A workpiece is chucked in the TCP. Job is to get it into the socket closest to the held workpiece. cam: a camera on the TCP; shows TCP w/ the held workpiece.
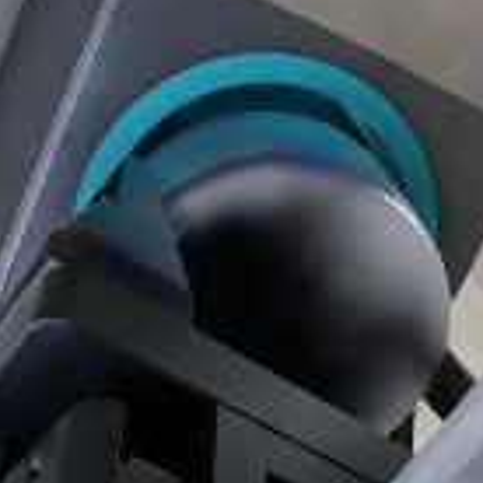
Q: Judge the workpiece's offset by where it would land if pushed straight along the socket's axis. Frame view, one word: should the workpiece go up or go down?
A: up
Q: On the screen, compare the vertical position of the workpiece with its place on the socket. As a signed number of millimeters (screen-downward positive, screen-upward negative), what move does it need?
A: -3.0 mm
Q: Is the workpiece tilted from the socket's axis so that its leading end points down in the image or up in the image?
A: Up
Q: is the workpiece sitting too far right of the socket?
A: no
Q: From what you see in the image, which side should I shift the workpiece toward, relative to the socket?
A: The right
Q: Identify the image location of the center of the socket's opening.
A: [261, 242]
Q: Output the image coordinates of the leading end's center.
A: [254, 263]
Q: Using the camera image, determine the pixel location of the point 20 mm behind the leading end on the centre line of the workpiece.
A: [270, 304]
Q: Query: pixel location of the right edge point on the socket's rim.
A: [411, 239]
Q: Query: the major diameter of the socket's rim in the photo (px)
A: 318
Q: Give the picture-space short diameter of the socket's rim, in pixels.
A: 296
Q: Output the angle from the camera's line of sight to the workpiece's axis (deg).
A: 27.0
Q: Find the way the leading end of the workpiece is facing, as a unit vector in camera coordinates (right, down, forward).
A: [-0.07, -0.48, 0.87]
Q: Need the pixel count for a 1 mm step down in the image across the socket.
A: 4.2
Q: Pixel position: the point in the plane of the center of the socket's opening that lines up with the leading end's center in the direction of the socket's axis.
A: [250, 255]
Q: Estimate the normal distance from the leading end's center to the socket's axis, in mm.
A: 4.0
